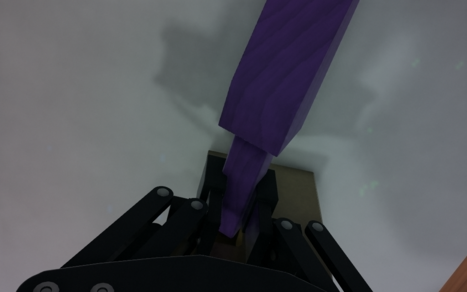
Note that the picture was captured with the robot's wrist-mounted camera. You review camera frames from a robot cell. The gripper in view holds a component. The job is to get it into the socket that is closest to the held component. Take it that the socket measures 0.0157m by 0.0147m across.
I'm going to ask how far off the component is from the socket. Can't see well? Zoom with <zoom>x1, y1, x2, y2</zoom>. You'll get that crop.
<zoom>170, 120, 320, 270</zoom>
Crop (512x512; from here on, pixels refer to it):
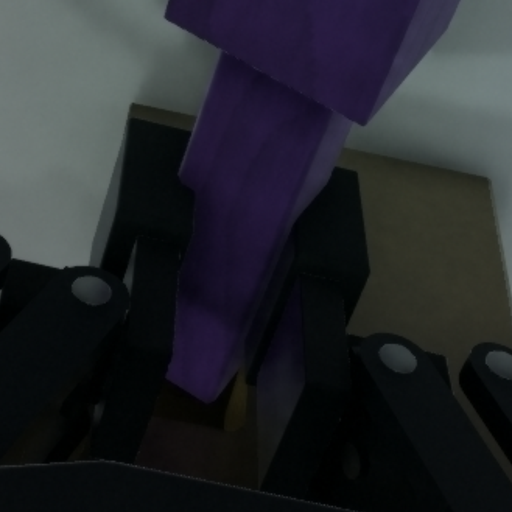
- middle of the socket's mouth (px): [183, 366]
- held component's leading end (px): [189, 348]
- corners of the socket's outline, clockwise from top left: [127, 303], [250, 328], [244, 433], [110, 407]
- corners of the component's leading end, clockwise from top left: [172, 289], [260, 342], [208, 412], [114, 353]
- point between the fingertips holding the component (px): [221, 192]
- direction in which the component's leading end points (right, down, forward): [-0.27, 0.78, 0.56]
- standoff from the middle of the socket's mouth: 3 mm
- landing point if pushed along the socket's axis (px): [184, 364]
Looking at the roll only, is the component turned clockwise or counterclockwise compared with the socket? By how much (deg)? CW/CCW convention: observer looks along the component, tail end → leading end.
clockwise, 24°
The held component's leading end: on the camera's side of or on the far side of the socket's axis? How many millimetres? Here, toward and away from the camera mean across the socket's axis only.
0 mm
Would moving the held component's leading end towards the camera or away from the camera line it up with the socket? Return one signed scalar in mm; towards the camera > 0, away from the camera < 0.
0
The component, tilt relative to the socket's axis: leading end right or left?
left
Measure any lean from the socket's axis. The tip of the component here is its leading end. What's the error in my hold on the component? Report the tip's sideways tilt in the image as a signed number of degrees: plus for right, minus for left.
-4°
